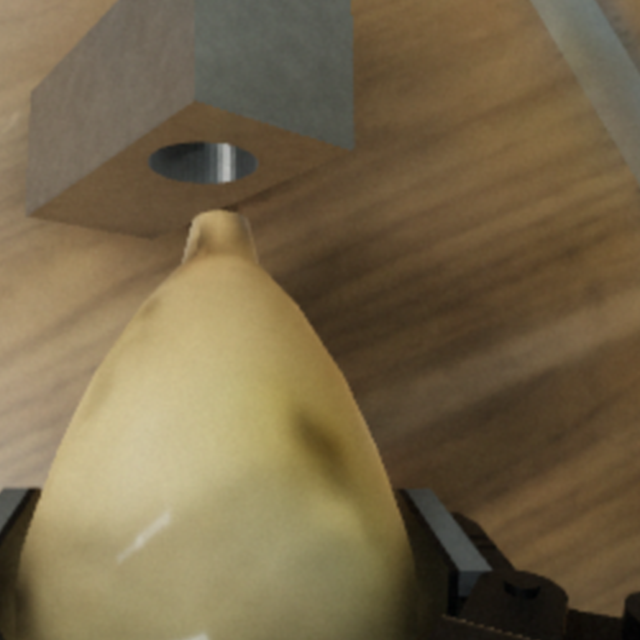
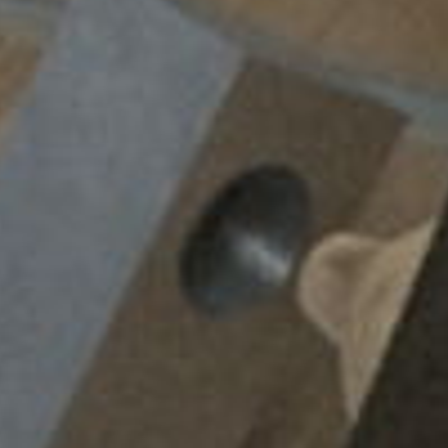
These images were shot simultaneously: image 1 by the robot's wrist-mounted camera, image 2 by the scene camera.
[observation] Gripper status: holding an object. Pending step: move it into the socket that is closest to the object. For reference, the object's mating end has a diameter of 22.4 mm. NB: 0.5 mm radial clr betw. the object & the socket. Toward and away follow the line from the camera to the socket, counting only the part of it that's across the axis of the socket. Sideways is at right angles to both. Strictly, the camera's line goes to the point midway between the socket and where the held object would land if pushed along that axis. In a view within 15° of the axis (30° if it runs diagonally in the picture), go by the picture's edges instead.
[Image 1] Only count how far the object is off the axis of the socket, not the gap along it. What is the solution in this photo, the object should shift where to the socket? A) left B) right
A

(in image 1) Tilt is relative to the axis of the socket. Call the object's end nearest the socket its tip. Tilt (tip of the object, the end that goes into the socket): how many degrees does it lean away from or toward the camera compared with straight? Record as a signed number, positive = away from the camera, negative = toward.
9°

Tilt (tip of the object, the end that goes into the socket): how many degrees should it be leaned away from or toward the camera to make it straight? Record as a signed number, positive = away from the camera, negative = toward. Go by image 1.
-9°
